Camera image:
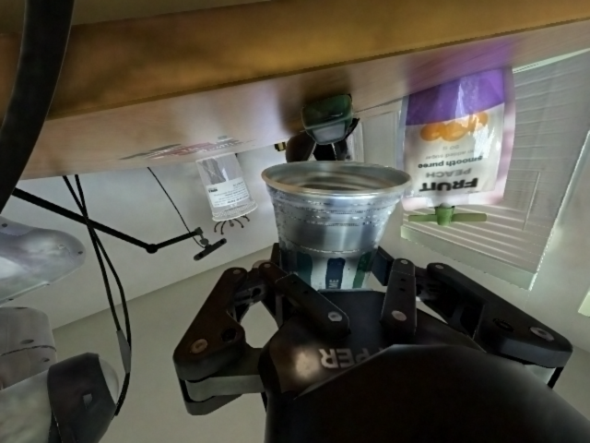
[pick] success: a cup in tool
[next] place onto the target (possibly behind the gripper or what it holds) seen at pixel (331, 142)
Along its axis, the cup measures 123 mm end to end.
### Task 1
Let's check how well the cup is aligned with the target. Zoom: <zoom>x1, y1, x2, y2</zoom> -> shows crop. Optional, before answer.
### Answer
<zoom>240, 60, 450, 270</zoom>
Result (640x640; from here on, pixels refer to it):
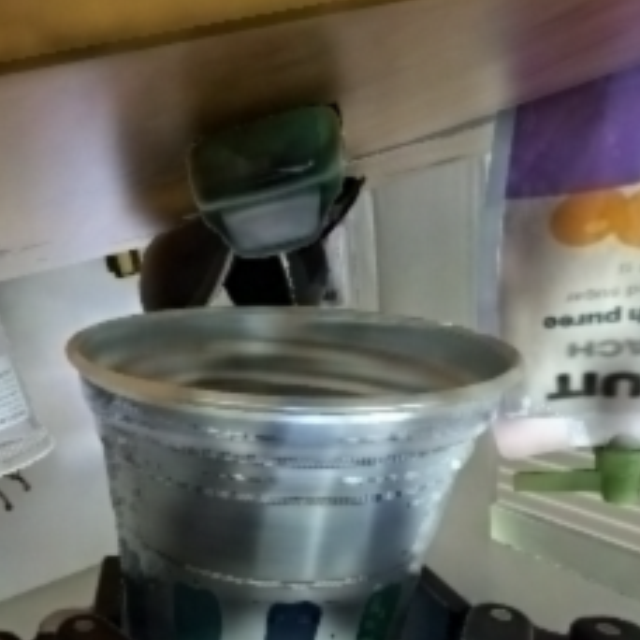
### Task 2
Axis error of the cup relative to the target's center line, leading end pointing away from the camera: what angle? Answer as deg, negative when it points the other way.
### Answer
-2
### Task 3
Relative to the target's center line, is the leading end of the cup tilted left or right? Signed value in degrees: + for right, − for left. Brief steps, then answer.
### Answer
Leading end at [280, 335]
50 mm back along its center line: [264, 527]
If it were straight, that would be at [307, 529]
The difference has a component of 43.3 px left
At about 3.87 px/mm, that's 43.3 / 3.87 = 11.2 mm
Its rear end leans asin(11.2 / 50) = 13° that way, so its leading end points right
Final answer: 13
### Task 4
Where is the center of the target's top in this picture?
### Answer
[278, 251]
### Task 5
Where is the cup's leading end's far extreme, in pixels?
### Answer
[278, 304]
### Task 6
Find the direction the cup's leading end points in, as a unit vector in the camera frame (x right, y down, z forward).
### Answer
[0.00, -0.89, -0.45]
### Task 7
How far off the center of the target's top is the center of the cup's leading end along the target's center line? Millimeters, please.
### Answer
17.3 mm
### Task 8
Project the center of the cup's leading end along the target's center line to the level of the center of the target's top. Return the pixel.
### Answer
[269, 253]
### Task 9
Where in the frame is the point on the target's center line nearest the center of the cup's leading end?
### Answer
[289, 332]
